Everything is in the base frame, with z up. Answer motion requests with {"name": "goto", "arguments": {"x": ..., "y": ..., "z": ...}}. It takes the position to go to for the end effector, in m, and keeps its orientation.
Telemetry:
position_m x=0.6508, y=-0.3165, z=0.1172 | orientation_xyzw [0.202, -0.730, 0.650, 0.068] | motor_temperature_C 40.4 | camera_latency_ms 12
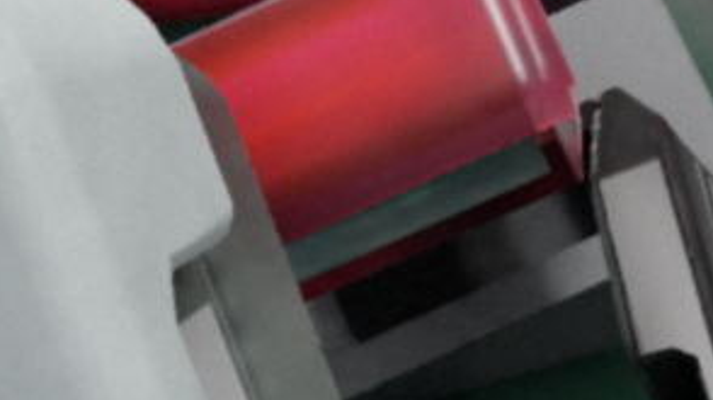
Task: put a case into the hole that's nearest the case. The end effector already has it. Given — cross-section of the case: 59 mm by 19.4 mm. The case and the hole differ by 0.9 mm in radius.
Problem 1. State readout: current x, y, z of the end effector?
x=0.6508, y=-0.3165, z=0.1172
